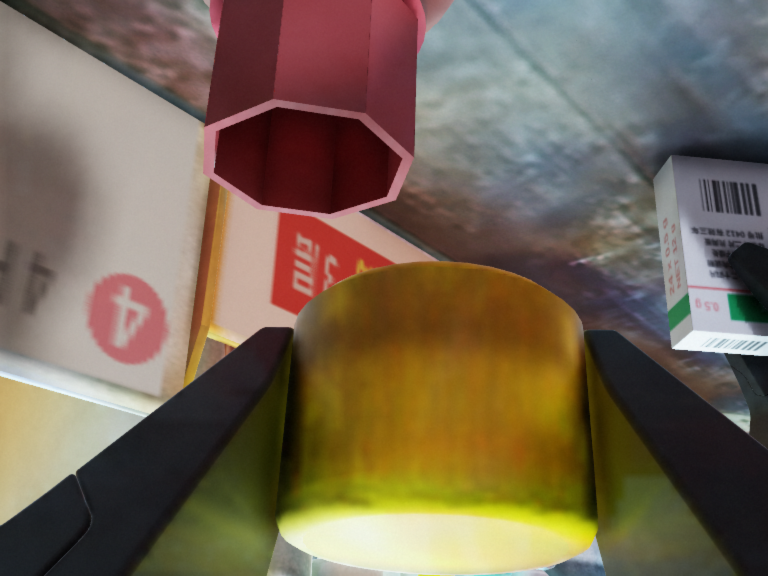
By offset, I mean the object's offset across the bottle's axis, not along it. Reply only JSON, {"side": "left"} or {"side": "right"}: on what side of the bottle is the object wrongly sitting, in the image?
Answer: {"side": "right"}
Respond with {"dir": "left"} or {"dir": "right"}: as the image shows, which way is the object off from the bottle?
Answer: {"dir": "right"}
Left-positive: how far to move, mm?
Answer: 17.6 mm
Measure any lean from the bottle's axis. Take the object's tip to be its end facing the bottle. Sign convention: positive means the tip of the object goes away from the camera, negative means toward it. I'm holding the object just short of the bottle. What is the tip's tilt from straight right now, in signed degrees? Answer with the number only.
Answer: 3.8
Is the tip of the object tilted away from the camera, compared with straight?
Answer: Yes
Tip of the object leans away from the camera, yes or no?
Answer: Yes
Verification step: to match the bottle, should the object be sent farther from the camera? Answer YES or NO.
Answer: YES
